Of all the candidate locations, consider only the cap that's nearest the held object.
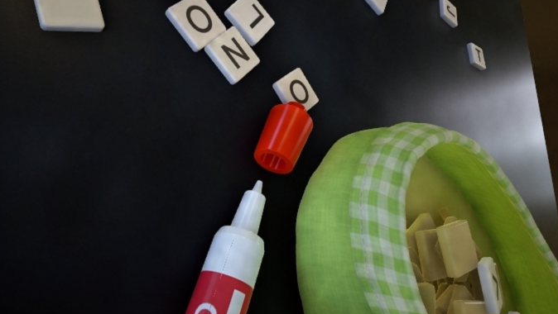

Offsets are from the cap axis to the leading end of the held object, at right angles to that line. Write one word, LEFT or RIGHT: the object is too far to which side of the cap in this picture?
LEFT
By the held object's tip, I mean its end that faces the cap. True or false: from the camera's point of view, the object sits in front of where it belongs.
False
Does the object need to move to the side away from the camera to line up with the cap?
No
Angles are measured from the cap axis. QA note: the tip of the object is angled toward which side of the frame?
Left
